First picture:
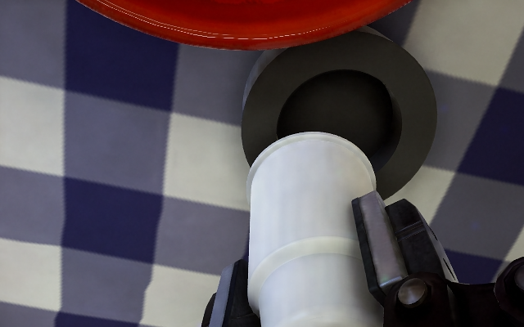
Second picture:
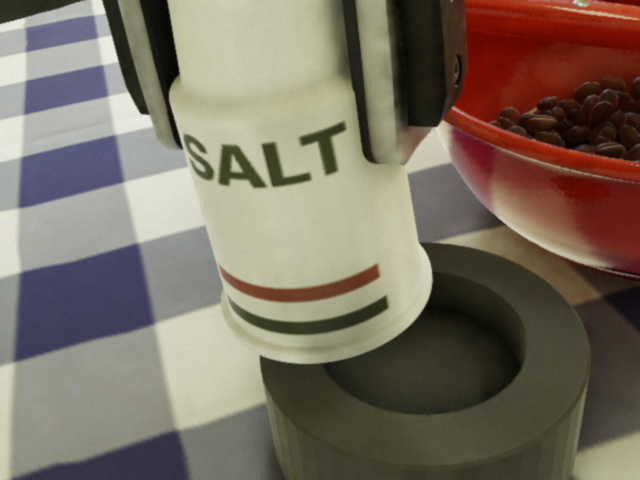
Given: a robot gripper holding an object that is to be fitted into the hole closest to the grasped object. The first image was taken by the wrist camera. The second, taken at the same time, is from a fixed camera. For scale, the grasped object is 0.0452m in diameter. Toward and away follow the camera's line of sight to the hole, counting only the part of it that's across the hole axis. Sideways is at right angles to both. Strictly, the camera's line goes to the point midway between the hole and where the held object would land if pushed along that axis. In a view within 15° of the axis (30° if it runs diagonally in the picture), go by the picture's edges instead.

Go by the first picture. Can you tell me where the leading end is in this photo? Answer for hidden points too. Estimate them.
(310, 187)

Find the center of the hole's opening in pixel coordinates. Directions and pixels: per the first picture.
(339, 131)

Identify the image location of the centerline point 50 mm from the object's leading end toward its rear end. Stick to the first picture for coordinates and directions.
(323, 293)

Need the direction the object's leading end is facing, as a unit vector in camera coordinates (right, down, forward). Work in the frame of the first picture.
[0.02, -0.50, 0.86]

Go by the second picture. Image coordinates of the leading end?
(327, 291)

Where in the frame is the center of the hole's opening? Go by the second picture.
(420, 335)

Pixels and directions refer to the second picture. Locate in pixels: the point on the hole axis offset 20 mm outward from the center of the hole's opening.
(419, 263)

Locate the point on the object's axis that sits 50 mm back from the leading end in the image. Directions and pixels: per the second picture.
(277, 75)

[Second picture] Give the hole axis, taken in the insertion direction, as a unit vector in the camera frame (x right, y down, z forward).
[0.09, 0.81, 0.57]

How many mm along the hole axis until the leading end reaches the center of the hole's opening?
13.0 mm

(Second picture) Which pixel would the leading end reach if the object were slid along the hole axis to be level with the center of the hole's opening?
(331, 335)

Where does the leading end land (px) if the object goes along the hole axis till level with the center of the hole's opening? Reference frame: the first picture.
(306, 171)

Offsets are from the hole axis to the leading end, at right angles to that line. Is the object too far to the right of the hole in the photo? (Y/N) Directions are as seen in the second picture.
N

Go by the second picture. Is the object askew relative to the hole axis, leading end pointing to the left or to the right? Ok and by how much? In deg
Right, 5°

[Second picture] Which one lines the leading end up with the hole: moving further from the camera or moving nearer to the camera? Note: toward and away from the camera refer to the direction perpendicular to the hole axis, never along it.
Nearer

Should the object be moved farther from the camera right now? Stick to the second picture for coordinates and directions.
No

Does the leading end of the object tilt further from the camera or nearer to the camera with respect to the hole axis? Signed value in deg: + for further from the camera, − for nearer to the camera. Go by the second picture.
1

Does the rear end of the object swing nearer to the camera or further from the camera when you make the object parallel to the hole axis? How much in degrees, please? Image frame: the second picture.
Further, 1°

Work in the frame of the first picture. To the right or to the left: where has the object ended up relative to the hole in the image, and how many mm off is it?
To the left, 16.2 mm
